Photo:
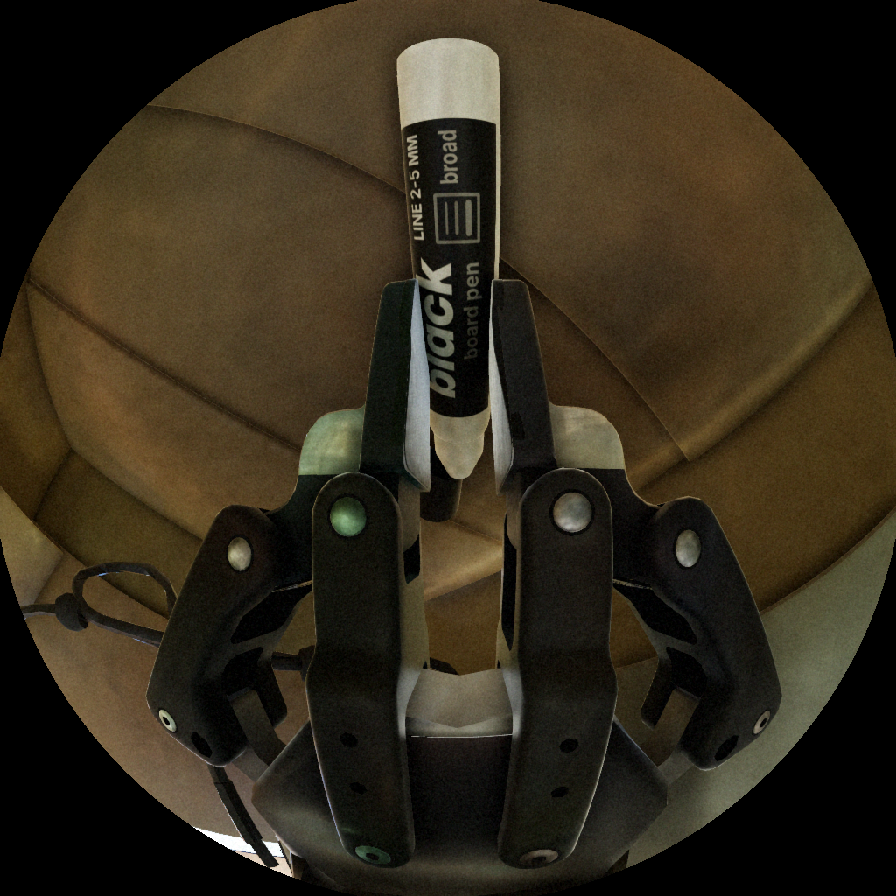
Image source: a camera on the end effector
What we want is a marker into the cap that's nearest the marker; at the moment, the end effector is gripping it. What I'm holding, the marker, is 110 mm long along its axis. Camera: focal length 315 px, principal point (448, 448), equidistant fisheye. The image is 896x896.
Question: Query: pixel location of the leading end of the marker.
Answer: (459, 469)
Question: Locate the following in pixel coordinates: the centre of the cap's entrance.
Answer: (442, 462)
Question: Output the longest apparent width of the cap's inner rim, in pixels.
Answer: 43 px
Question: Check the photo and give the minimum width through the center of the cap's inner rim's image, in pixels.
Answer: 30 px
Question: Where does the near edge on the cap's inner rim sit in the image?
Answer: (438, 478)
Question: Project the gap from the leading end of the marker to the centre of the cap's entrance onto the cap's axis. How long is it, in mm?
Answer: 4.3 mm
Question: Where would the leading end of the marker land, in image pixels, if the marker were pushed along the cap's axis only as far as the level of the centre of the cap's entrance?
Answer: (457, 478)
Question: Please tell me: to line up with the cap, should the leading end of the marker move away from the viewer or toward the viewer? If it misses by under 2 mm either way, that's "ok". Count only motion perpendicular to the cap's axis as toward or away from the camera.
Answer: away
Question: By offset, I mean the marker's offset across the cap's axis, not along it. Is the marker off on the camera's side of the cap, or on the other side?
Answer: the camera's side
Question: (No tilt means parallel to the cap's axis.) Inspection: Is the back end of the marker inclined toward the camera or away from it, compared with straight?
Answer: The back end is inclined 2.8° toward the camera.
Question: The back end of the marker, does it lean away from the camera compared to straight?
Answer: No
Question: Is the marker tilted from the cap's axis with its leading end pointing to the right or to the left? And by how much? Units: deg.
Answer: right, 9.7 degrees
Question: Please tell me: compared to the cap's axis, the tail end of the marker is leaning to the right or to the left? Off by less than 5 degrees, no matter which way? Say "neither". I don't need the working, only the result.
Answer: left
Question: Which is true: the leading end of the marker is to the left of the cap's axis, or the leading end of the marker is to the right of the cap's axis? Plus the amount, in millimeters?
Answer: right, 6.0 mm
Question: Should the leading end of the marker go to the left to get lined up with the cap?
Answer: yes
